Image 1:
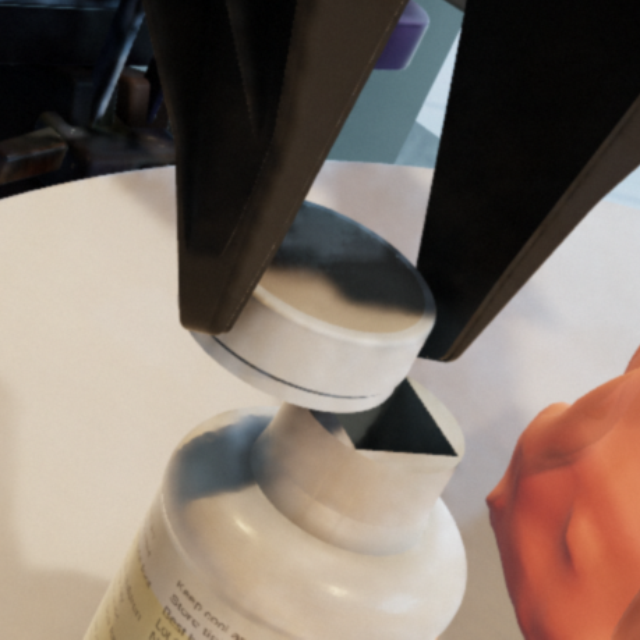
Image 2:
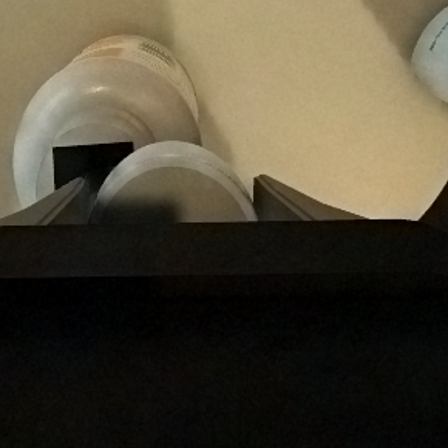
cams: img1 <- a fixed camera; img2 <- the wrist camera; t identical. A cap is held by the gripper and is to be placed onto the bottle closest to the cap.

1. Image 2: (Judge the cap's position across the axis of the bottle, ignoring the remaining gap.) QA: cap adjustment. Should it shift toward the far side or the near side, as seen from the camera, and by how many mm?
Near side, 0.9 mm
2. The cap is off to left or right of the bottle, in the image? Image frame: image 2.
Right
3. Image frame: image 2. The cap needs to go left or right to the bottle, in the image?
Left
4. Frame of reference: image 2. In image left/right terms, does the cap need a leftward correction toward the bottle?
Yes
